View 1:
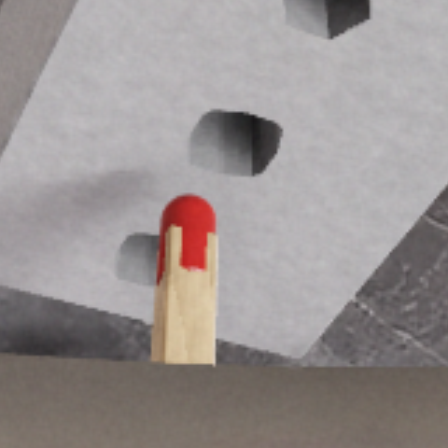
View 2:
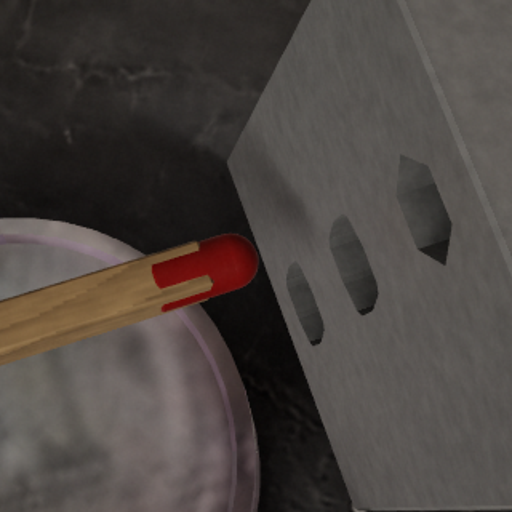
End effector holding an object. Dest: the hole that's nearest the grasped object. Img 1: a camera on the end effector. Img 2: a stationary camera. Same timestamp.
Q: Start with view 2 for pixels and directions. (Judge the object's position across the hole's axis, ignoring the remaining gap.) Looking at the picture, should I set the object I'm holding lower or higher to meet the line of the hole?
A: lower

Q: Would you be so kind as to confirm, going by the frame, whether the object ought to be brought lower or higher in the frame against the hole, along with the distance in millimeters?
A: Lower, 5.2 mm

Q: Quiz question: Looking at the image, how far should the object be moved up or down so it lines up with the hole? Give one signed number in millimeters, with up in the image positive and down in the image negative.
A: -5.2 mm

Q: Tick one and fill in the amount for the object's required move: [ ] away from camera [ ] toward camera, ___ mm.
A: Toward camera, 2.7 mm
